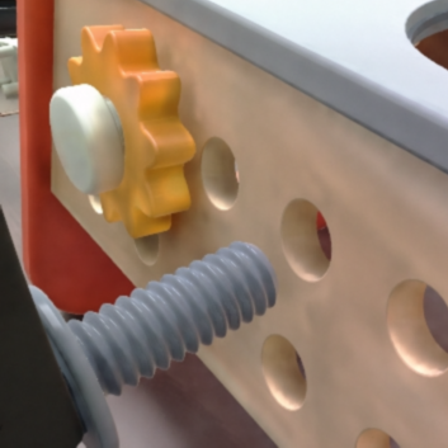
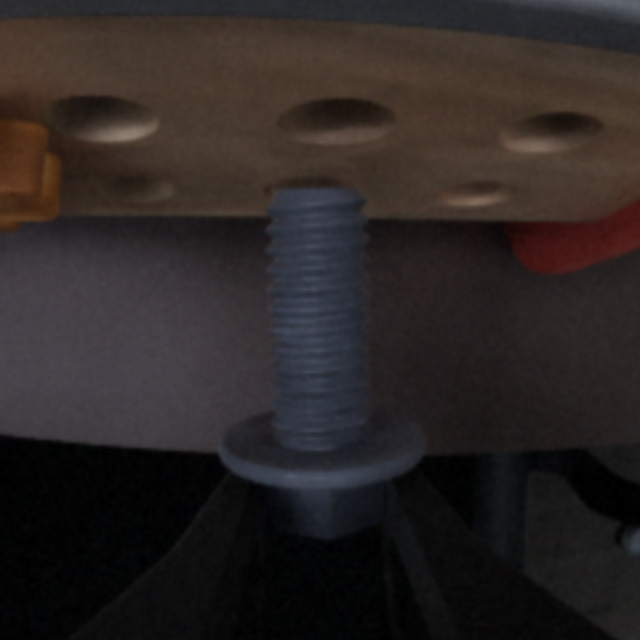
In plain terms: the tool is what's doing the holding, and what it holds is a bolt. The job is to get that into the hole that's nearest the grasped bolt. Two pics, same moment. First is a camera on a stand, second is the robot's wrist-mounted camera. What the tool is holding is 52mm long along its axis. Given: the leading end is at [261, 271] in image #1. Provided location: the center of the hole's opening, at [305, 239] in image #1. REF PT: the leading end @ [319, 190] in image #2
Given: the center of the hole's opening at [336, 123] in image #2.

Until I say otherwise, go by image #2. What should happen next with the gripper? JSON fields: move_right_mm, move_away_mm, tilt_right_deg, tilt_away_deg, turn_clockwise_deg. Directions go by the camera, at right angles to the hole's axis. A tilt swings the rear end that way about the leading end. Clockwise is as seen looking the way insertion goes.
{"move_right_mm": 2.9, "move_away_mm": -6.3, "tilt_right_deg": 0, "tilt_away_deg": -15, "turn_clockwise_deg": 0}
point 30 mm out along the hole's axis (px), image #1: [168, 270]
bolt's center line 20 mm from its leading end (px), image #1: [172, 318]
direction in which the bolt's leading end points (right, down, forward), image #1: [0.72, -0.37, 0.58]
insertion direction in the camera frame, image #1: [0.71, -0.14, 0.69]
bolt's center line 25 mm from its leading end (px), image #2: [322, 352]
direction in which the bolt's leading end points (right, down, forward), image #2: [-0.02, -1.00, -0.03]
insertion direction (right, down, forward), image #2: [-0.02, -0.97, 0.22]
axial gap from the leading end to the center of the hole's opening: 8 mm
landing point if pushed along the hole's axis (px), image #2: [318, 139]
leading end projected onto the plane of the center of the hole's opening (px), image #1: [295, 263]

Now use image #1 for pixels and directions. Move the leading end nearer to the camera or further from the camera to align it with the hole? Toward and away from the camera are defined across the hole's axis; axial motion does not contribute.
nearer

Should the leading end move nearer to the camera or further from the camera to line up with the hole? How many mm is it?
5 mm nearer

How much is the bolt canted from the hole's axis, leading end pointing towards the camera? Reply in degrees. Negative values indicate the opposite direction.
7

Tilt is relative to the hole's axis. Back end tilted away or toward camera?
away
